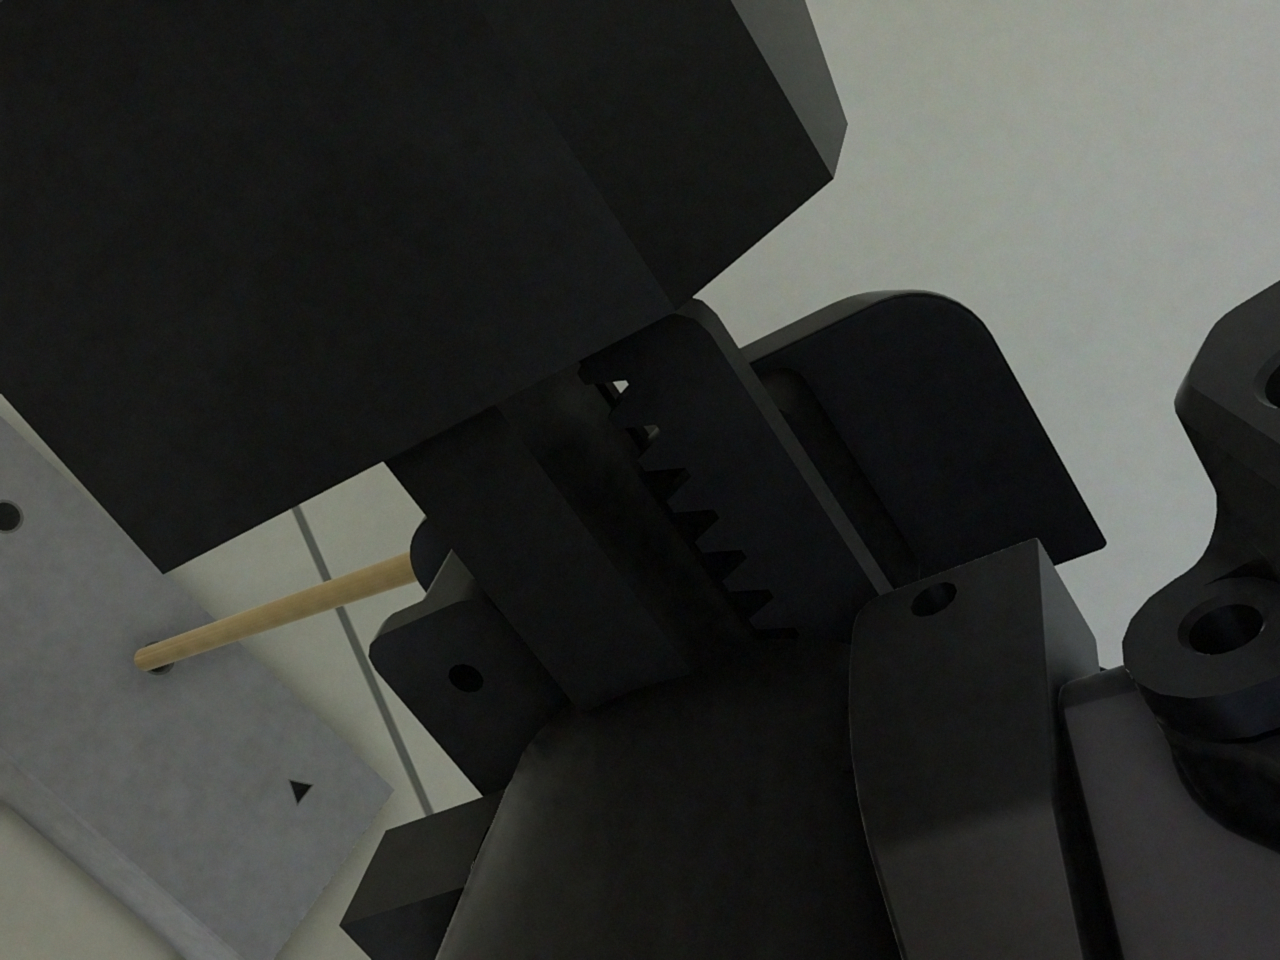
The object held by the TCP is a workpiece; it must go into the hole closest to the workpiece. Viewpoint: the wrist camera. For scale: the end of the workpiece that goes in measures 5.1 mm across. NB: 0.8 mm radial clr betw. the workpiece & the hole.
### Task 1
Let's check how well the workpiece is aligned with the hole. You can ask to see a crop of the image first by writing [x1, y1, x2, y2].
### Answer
[30, 600, 200, 770]
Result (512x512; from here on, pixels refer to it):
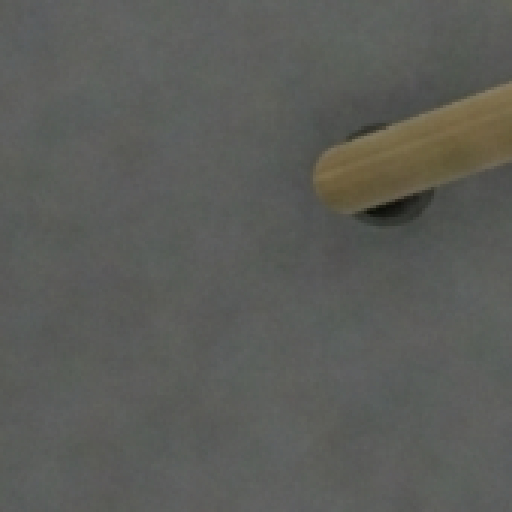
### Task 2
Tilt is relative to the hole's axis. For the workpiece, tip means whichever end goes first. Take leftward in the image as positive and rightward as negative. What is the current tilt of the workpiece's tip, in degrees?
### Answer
11.4°
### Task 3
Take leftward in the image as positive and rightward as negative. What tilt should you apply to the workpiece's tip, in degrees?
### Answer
-11.4°
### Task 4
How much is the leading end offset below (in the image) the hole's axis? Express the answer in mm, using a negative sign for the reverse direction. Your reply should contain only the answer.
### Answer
3.9
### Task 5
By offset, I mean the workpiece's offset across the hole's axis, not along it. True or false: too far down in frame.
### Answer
True
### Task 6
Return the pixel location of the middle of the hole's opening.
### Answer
(384, 175)
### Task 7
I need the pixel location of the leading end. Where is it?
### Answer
(339, 181)
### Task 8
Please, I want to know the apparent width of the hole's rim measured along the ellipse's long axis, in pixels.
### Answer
88 px
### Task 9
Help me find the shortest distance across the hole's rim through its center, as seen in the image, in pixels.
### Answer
84 px
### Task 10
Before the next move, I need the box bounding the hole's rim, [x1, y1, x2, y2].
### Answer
[340, 133, 427, 218]
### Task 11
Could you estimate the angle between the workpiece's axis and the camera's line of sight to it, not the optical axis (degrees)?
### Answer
32.8°
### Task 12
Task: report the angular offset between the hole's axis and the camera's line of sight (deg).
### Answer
23.9°
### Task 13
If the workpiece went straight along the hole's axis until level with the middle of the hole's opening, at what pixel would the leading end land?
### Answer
(293, 210)
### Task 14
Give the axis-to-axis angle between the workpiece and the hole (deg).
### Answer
11.4°
